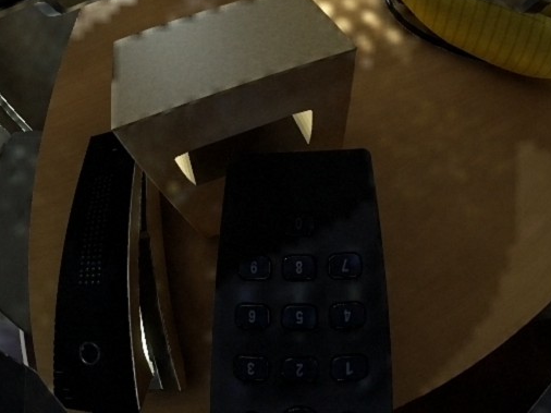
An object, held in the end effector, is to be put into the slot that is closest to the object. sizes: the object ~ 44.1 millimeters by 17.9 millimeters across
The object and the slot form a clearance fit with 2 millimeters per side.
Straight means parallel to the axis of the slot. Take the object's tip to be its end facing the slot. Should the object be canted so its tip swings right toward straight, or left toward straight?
Left
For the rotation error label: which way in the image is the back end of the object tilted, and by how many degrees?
Left, 23°
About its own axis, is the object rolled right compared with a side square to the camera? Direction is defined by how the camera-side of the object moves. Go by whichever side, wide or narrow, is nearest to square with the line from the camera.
No
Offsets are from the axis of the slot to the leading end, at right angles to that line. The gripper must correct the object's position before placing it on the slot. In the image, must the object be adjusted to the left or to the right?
To the left
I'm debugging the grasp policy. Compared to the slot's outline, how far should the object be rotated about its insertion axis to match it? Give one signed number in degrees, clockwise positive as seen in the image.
2°
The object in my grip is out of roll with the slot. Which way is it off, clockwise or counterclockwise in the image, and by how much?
Counterclockwise, by 2°.
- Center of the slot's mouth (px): (248, 150)
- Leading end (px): (299, 163)
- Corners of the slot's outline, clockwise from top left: (172, 156), (312, 107), (311, 143), (193, 187)
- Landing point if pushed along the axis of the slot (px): (285, 134)
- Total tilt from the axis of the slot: 23 deg
